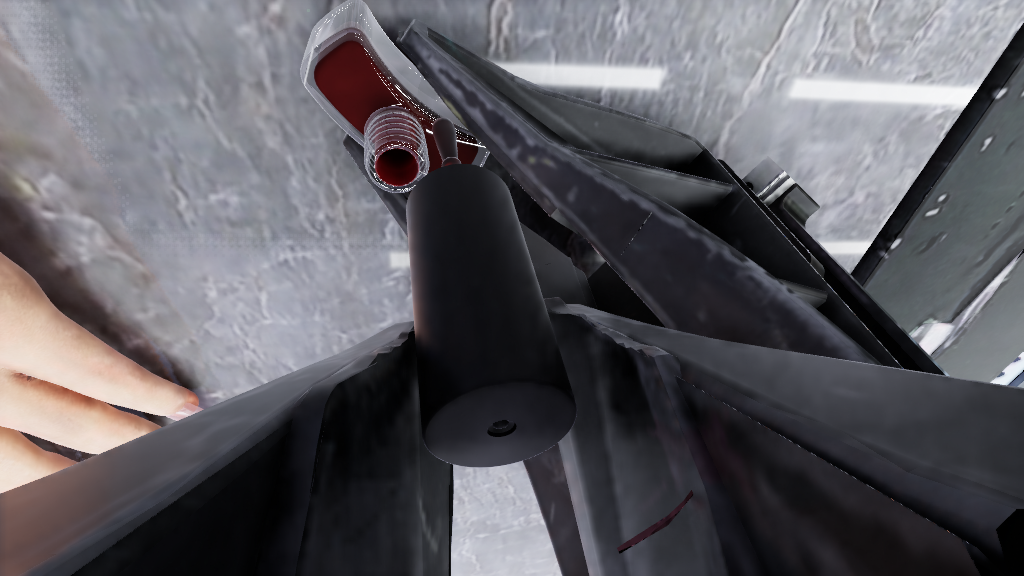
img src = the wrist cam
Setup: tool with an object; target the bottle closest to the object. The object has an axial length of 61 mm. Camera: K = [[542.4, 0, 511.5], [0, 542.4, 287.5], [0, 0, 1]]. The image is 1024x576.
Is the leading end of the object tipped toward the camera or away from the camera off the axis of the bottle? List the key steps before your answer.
If it were straight, the object would be seen about 25° from end-on
It's seen about 28° from end-on
Its rear end leans 28 - 25 = 3° away from the camera, so its leading end points toward the camera
Final answer: toward
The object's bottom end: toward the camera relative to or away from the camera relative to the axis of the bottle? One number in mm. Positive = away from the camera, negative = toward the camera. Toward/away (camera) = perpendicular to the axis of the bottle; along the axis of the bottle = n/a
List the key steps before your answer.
Leading end at (442, 125), bottle at (397, 167)
Gap along the axis ≈ 0.8 mm
Pushed straight in, it lands at (442, 123)
Its miss has a component of 42.1 px toward the camera
Scale that way ≈ 5.17 px/mm
Offset = 42.1 / 5.17 = 8.1 mm
Final answer: -8.1
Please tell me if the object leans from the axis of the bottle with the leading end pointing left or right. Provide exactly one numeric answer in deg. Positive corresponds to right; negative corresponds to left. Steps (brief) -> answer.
Leading end at (442, 125)
50 mm back along its center line: (483, 343)
If it were straight, that would be at (475, 329)
The difference has a component of 8.8 px right
At about 9.25 px/mm, that's 8.8 / 9.25 = 1.0 mm
Its rear end leans asin(1.0 / 50) = 1° that way, so its leading end points left
Final answer: -1
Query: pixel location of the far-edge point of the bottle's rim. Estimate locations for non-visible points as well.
(399, 185)
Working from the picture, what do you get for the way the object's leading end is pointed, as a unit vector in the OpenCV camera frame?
[-0.18, -0.69, 0.70]
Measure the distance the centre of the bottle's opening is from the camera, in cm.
10.4 cm
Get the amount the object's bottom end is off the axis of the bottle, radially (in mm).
11.9 mm
